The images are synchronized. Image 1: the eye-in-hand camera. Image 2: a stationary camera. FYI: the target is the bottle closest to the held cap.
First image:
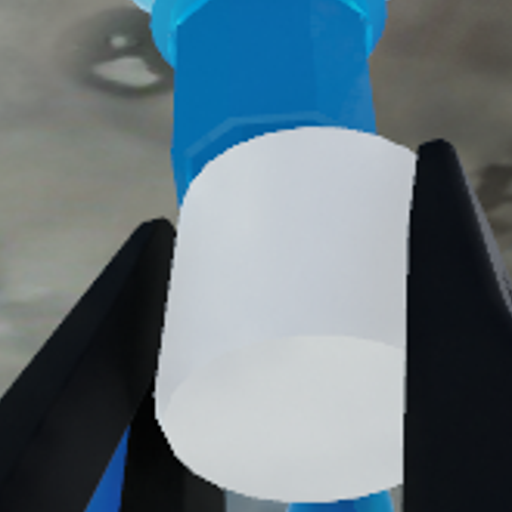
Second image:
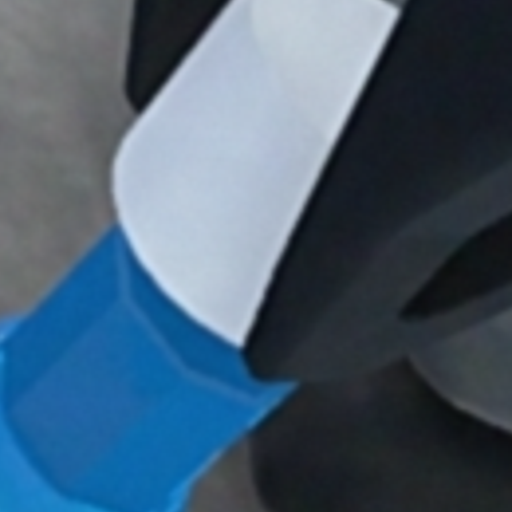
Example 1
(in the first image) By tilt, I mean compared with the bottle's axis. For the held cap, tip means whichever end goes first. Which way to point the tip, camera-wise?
Toward the camera.
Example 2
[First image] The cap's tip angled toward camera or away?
away
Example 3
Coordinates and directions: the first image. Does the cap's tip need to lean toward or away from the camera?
It needs to lean toward the camera.
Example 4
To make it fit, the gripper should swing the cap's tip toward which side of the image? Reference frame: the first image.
Left
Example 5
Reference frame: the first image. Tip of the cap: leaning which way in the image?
Right
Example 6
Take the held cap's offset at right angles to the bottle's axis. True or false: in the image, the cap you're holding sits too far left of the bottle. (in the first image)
False
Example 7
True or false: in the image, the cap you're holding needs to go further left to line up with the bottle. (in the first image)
True
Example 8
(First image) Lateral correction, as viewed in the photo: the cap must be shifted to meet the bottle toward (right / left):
Left
